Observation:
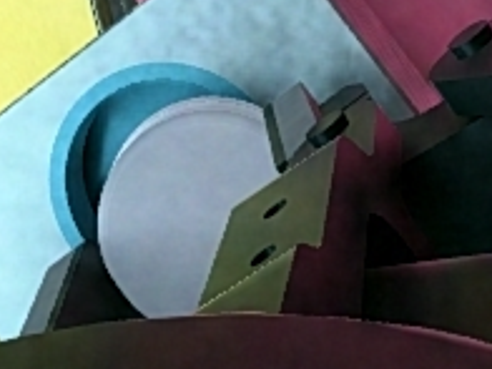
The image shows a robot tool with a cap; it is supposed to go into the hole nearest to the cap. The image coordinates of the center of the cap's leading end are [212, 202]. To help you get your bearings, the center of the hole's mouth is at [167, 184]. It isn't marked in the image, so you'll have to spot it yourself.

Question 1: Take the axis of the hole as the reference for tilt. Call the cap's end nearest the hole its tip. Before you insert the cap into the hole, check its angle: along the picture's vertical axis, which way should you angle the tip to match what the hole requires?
Up

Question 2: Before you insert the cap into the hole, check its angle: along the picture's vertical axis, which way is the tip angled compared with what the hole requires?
Down

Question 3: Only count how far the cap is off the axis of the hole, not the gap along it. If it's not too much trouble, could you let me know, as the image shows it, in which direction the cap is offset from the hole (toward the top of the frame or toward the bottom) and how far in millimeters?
Toward the bottom of the frame, 0.8 mm

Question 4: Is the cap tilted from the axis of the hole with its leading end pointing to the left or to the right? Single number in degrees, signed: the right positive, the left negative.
-11

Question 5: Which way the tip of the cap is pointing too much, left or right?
It points too much to the left.
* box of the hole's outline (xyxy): [65, 79, 272, 287]
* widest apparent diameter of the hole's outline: 214 px
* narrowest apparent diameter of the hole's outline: 202 px
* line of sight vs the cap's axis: 12°
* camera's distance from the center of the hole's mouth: 19.9 cm
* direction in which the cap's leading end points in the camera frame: [-0.03, 0.00, 1.00]
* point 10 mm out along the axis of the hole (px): [150, 202]
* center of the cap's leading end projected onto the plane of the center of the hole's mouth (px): [220, 191]
